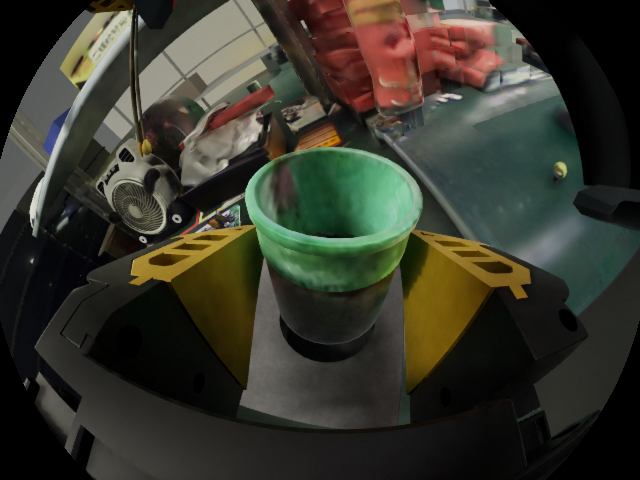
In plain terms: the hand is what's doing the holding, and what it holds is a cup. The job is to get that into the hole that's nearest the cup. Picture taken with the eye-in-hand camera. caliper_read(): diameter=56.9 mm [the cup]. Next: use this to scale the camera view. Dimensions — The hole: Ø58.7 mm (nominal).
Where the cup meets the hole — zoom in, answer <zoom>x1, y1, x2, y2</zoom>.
<zoom>180, 80, 520, 420</zoom>
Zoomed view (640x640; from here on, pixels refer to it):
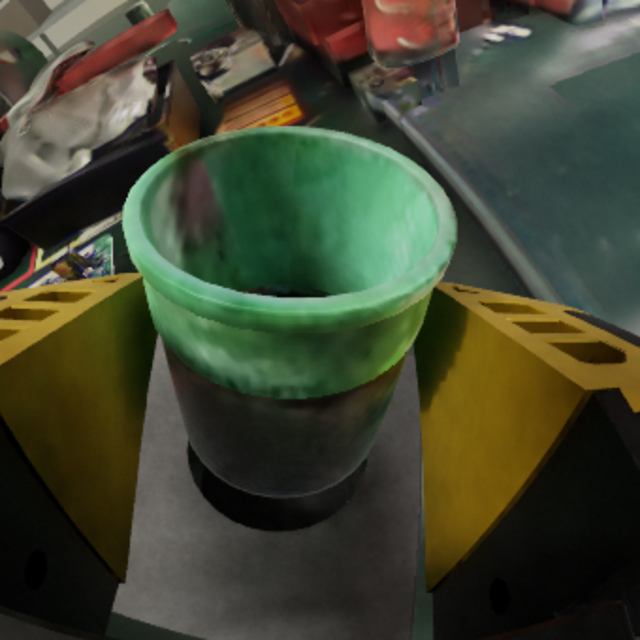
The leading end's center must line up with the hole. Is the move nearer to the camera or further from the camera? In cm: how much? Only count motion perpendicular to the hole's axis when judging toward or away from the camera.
Nearer, 0.4 cm
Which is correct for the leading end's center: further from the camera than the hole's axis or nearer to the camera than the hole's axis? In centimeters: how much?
Further, 0.4 cm
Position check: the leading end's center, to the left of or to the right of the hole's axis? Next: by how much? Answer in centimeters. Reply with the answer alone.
0.0 cm
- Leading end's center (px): [282, 405]
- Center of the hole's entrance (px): [277, 443]
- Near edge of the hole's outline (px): [271, 531]
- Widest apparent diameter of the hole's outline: 180 px
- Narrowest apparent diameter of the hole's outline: 161 px
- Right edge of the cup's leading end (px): [378, 409]
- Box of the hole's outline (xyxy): [188, 369, 367, 531]
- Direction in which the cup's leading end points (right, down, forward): [0.01, 0.69, 0.72]
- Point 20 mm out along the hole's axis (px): [279, 414]
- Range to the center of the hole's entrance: 14.1 cm
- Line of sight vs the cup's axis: 30 degrees
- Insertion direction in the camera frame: [0.00, 0.69, 0.72]
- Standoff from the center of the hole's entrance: 1.9 cm
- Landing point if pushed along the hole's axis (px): [280, 434]
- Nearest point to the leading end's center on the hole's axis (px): [279, 416]
